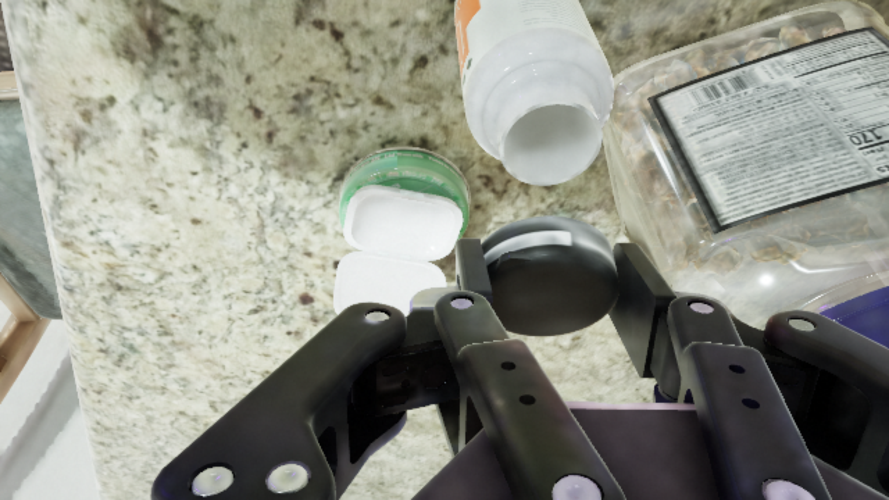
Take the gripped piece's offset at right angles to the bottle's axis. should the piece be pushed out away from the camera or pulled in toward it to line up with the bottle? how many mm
pulled in toward the camera, 16 mm

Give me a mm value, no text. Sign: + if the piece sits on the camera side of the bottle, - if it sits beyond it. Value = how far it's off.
-16

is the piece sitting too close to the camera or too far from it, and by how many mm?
too far from the camera, 16 mm

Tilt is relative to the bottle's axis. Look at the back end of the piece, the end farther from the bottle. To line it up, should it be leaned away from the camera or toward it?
Toward it

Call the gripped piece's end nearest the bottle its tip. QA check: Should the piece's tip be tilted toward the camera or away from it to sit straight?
The tip should be tilted 3.4° away from the camera.

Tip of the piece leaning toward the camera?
Yes

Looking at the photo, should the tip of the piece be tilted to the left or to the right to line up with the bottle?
To the left.

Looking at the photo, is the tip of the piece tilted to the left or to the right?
To the right.

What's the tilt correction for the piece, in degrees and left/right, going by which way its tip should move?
4.7° left

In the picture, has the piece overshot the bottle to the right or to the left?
It has overshot to the left.

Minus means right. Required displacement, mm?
-10 mm
